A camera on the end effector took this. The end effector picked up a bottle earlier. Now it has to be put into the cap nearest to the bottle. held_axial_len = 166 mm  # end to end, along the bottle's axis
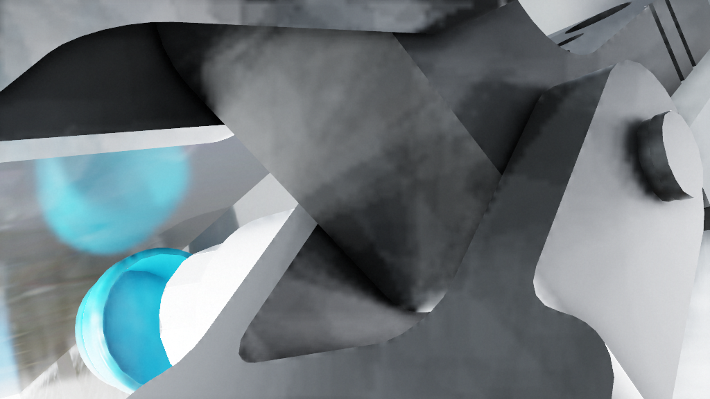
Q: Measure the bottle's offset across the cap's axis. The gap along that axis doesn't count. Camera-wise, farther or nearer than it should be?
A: Nearer
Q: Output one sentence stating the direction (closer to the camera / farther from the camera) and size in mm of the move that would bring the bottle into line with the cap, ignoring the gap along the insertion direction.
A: Move it 1.4 mm farther from the camera.
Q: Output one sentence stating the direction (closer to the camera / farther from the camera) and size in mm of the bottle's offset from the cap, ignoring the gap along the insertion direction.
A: The bottle is 1.4 mm closer to the camera.
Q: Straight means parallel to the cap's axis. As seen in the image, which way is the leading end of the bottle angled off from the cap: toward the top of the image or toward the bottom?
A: top
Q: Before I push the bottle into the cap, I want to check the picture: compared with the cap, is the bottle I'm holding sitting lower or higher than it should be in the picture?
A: lower
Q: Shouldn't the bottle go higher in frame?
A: Yes
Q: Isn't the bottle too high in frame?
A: No
